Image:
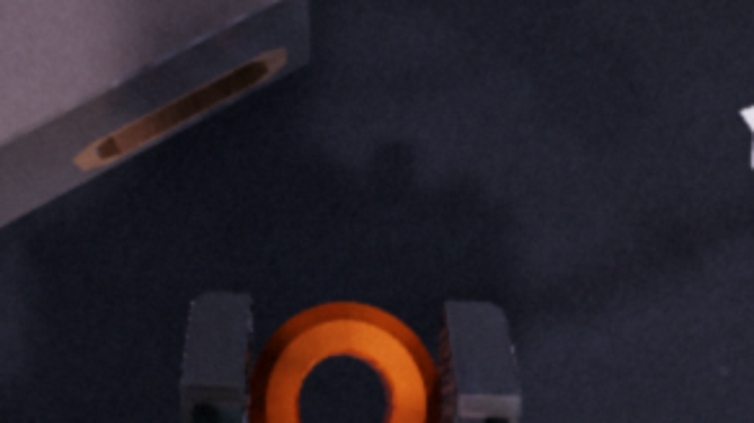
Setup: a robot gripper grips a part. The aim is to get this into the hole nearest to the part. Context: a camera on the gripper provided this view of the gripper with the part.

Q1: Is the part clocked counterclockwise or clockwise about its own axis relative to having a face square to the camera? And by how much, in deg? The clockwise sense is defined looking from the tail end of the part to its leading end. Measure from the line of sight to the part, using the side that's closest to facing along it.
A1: clockwise, 2 degrees
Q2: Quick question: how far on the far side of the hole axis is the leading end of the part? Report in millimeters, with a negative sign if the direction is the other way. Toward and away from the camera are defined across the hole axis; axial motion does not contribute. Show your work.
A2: Leading end at [298, 315], hole at [183, 109]
Gap along the axis ≈ 33.8 mm
Pushed straight in, it lands at [187, 103]
Its miss has a component of 3.7 px toward the camera
Scale that way ≈ 1.47 px/mm
Offset = 3.7 / 1.47 = 2.5 mm
=> -2.5
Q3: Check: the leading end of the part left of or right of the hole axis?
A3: right
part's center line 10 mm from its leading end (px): [333, 382]
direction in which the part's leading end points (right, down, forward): [-0.47, -0.84, 0.27]
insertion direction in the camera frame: [-0.48, -0.84, 0.27]
